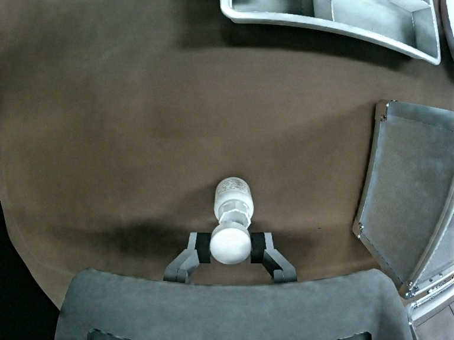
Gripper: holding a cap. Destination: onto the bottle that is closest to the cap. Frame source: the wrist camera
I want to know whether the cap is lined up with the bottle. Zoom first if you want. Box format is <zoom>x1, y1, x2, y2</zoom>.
<zoom>180, 190, 280, 290</zoom>
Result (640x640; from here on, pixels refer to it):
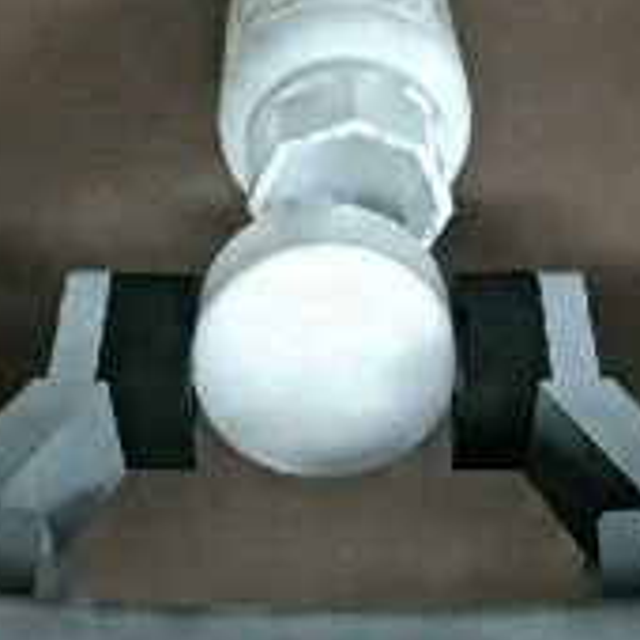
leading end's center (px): (324, 315)
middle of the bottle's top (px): (350, 208)
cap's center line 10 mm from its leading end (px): (324, 353)
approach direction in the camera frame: [0.00, -0.34, 0.94]
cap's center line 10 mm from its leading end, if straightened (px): (325, 370)
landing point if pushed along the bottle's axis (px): (323, 285)

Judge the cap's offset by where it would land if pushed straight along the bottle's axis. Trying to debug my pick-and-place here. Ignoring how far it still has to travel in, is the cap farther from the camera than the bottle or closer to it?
Farther

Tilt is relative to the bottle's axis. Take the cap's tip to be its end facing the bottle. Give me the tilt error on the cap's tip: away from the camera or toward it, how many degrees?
Away from the camera, 13.5°

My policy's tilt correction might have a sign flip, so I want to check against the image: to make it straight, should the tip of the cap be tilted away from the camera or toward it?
The tip should be tilted toward the camera.
